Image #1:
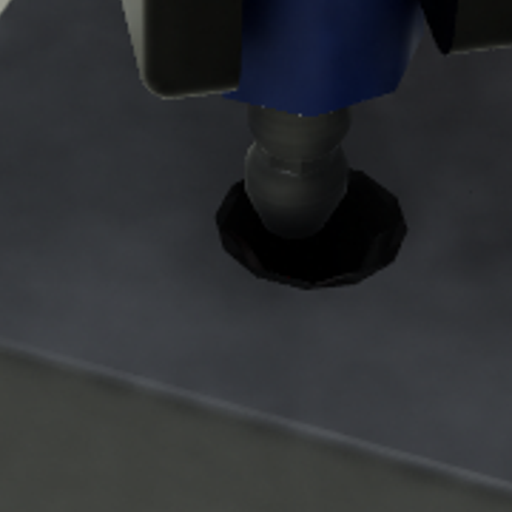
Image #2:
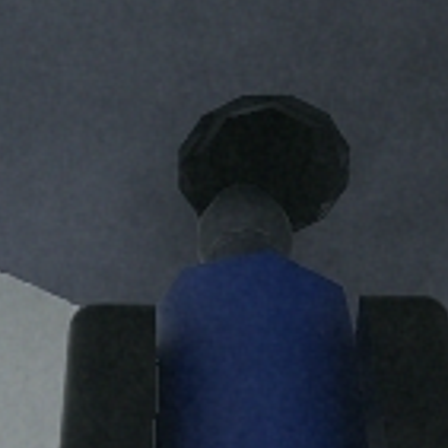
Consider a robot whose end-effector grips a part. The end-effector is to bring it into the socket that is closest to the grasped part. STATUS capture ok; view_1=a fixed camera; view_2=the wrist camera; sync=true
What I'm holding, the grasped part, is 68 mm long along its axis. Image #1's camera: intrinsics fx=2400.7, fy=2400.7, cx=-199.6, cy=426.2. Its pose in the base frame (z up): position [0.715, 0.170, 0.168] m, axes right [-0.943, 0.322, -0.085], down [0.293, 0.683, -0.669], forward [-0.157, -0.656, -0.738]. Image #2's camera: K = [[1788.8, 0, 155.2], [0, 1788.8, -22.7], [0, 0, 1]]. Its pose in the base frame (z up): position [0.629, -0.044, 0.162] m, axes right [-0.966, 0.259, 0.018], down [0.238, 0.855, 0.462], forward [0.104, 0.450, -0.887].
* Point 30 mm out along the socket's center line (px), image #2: (293,396)
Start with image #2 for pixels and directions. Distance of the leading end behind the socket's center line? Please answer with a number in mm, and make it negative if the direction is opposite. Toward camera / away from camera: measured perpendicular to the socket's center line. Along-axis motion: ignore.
1.9
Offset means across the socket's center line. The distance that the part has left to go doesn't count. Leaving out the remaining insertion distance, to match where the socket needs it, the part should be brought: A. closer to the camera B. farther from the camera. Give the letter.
A
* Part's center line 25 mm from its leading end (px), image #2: (254,397)
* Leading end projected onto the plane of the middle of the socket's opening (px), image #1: (291,243)
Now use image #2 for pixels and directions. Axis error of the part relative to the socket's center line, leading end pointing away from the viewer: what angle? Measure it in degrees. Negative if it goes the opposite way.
0
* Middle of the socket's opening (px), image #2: (263,167)
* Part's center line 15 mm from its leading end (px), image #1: (301,75)
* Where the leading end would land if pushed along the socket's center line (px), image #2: (240,188)
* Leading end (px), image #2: (242,205)
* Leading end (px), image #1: (293,219)
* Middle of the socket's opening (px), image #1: (310,223)
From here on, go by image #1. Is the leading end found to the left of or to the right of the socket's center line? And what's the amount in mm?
Left, 1.4 mm
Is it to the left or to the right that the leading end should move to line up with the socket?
Right
